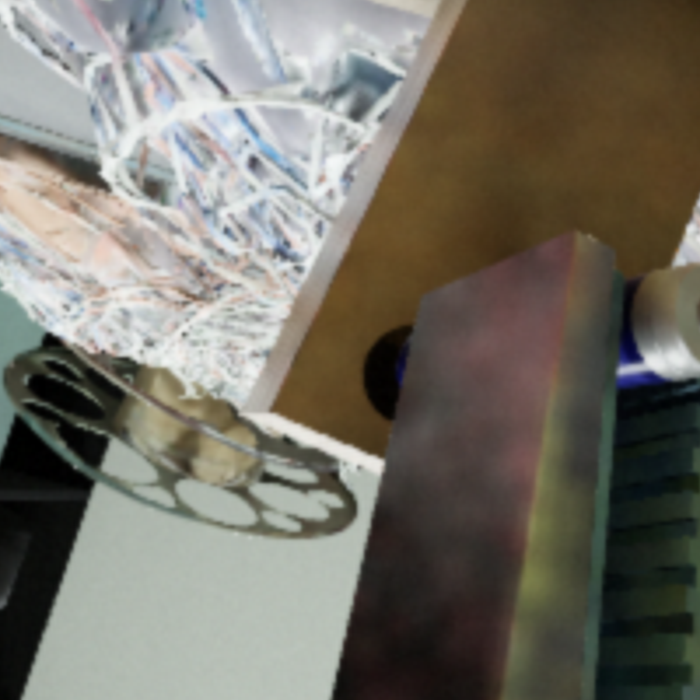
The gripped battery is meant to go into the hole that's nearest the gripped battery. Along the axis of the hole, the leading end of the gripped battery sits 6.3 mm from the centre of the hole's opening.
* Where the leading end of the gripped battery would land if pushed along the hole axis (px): [419, 374]
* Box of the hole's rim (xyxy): [363, 325, 464, 427]
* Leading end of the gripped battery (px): [431, 372]
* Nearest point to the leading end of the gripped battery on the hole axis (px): [426, 374]
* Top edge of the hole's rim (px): [415, 324]
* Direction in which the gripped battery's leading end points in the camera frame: [-0.70, 0.12, 0.71]
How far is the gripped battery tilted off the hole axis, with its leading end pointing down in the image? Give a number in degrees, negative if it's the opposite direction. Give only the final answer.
5
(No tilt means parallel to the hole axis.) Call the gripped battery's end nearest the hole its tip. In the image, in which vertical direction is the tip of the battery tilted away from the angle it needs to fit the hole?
Down
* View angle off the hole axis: 13 deg
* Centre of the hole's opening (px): [414, 375]
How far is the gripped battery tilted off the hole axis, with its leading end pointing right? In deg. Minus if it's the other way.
-21
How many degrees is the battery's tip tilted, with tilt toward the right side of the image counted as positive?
-21°
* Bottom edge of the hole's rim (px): [414, 427]
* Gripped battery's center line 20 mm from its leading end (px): [541, 350]
